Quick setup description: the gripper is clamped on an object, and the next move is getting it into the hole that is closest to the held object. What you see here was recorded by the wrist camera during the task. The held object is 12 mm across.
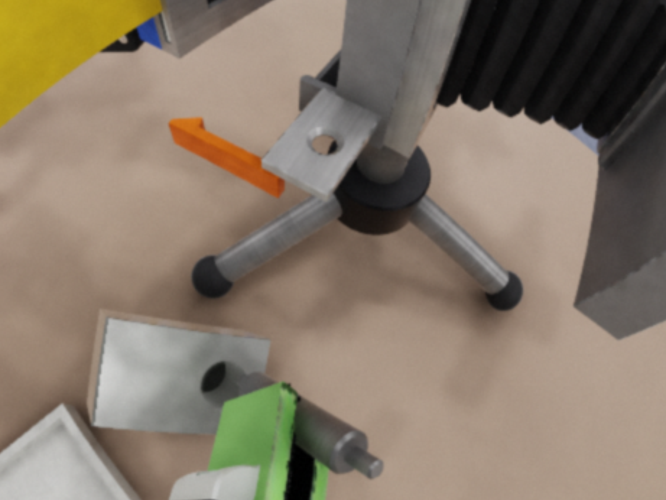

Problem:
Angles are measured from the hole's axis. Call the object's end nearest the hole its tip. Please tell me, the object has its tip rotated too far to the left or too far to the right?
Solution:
Too far to the left.
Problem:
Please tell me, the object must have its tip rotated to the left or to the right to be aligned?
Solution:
To the right.
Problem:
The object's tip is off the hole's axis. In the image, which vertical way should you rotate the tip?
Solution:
Down
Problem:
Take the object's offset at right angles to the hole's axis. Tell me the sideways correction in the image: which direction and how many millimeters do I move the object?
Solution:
Left, 5 mm
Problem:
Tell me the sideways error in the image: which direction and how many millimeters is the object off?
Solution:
Right, 5 mm
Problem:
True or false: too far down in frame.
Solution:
False
